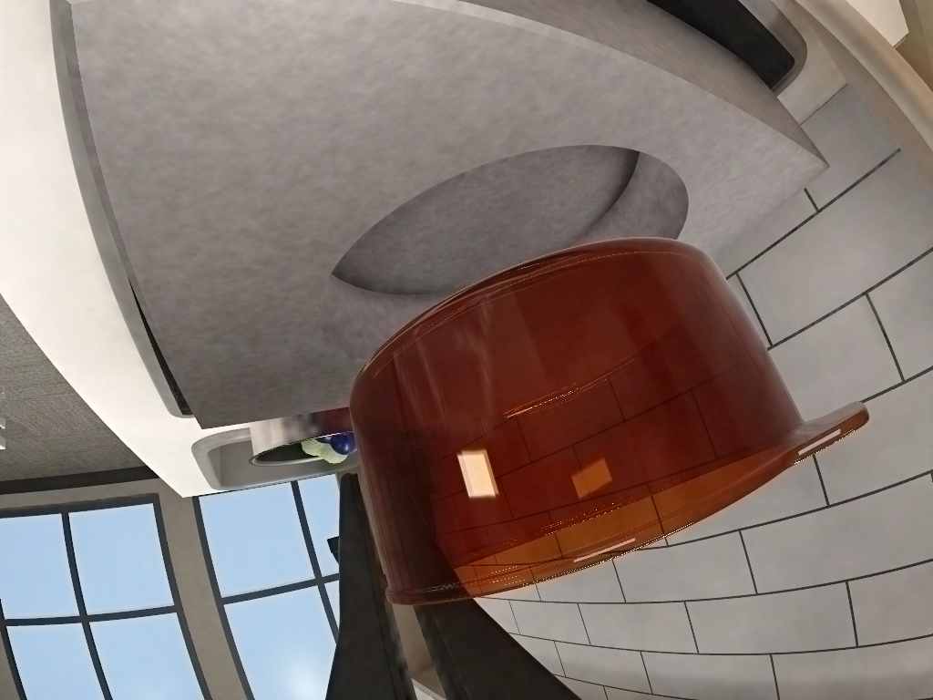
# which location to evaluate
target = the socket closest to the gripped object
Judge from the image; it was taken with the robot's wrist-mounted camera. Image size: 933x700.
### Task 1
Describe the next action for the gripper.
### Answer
Swing the gripped object's back end 3 degrees farther from the camera, pivoting on its leading end. Then slide it straight in.

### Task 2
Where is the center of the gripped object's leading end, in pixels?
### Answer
(538, 350)

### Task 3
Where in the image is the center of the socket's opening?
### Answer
(514, 285)

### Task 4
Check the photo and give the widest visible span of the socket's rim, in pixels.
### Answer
391

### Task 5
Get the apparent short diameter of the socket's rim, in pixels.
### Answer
179

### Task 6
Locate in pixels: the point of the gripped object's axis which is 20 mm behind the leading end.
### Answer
(572, 439)

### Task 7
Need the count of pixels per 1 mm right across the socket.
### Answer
4.5

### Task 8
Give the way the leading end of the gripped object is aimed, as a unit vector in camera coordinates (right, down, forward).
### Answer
[-0.30, -0.88, 0.37]

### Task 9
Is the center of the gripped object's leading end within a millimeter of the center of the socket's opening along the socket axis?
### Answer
no

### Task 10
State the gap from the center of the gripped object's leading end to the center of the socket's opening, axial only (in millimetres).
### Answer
15.8

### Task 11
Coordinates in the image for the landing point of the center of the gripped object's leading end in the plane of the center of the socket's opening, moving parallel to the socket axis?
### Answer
(513, 285)
